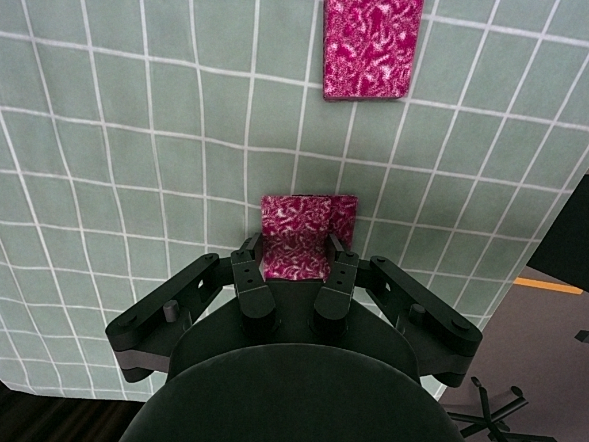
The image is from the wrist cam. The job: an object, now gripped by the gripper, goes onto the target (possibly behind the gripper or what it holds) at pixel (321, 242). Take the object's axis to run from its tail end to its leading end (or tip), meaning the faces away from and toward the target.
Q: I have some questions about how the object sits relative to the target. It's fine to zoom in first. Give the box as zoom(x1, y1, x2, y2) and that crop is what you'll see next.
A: zoom(230, 130, 440, 340)
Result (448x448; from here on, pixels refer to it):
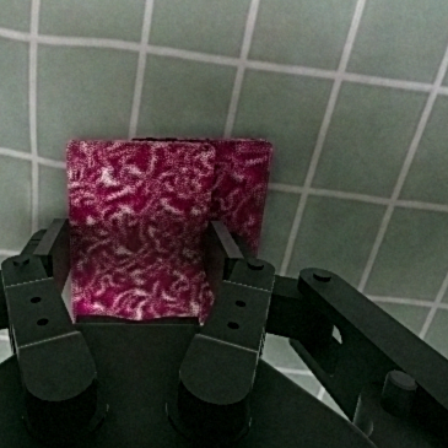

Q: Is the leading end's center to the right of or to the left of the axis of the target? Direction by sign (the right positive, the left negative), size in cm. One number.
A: -2.5

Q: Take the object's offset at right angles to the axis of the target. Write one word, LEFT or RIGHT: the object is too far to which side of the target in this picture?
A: LEFT

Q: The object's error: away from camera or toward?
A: Toward the camera.

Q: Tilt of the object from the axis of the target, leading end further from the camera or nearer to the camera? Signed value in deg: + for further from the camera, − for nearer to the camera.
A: 1
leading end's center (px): (137,242)
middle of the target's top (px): (194,239)
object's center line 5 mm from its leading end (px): (137,247)
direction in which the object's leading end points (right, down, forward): [0.00, -0.29, 0.96]
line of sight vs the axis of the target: 26 degrees
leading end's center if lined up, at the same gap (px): (195,242)
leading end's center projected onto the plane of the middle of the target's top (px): (137,238)
